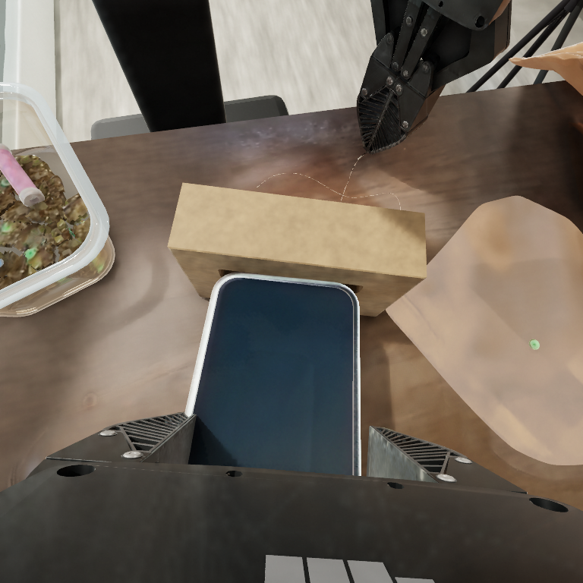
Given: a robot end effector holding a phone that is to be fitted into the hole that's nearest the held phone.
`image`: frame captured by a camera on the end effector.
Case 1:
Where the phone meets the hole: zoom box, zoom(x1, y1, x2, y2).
zoom(100, 190, 420, 510)
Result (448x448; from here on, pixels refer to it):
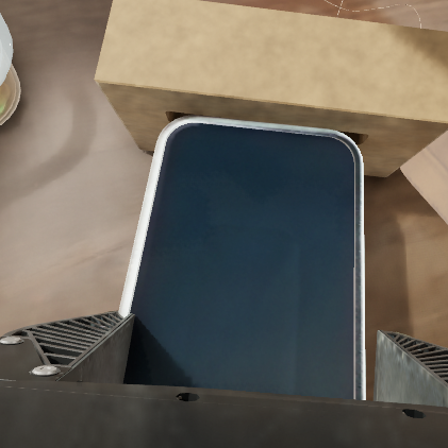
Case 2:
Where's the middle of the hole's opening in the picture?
(266, 129)
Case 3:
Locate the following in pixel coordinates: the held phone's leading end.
(263, 127)
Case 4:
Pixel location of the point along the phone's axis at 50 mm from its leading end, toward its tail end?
(250, 248)
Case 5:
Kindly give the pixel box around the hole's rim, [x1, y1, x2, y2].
[164, 110, 370, 145]
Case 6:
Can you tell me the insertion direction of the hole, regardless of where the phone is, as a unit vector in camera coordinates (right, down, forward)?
[0.10, -0.94, 0.32]
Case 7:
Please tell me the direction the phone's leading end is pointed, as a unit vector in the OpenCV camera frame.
[0.09, -0.88, 0.46]
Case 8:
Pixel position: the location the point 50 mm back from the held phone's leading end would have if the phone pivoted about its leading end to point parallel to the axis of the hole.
(249, 252)
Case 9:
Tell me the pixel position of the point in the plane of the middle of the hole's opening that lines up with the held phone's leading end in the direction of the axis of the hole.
(263, 123)
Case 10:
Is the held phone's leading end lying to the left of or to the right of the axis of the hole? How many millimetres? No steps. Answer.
left, 2 mm
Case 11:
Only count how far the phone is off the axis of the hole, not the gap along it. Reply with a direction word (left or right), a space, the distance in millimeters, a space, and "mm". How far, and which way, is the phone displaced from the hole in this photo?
left 2 mm
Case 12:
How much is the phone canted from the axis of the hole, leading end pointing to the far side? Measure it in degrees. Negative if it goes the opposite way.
9
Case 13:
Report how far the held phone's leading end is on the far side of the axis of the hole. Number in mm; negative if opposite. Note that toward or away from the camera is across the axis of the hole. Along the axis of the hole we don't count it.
-6
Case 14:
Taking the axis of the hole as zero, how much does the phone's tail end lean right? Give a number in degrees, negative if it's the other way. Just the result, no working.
0
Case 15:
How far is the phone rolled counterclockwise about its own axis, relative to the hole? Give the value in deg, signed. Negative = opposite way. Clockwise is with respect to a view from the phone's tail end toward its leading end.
1
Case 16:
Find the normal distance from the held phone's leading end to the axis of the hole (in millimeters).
6 mm
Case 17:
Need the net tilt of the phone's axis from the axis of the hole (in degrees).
9°
